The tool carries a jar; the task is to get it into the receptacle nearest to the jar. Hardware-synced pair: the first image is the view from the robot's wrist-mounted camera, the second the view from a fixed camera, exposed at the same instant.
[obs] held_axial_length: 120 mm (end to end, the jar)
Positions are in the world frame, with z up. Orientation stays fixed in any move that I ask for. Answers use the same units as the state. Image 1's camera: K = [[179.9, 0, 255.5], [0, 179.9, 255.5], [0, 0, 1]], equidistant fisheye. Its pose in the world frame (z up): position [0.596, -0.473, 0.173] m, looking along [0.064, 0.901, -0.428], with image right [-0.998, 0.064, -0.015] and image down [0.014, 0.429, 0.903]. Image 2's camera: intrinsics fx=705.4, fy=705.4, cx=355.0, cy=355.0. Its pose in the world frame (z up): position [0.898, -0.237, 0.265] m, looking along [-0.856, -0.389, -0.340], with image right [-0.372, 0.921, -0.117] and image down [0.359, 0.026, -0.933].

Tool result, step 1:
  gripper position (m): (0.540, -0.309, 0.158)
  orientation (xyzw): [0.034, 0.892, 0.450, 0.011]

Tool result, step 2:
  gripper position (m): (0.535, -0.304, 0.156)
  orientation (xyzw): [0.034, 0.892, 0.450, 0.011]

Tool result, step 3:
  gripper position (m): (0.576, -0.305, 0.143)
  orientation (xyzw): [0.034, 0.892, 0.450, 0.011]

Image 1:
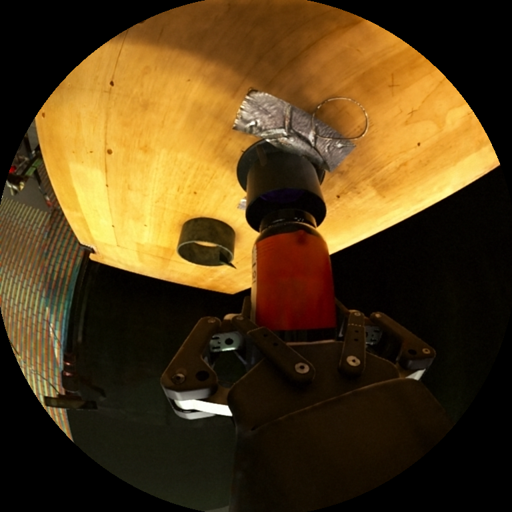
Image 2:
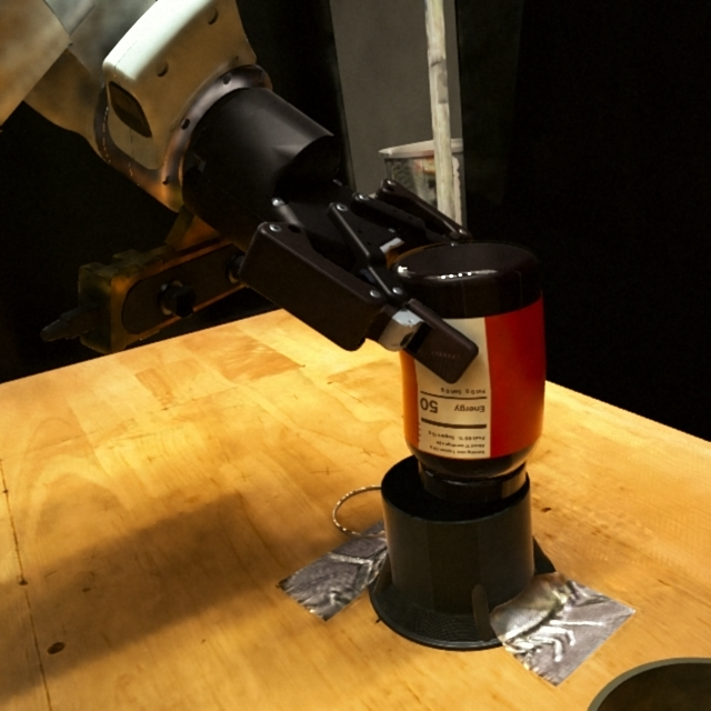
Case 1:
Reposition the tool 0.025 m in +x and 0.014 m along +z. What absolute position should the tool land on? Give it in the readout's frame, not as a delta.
(0.601, -0.305, 0.157)
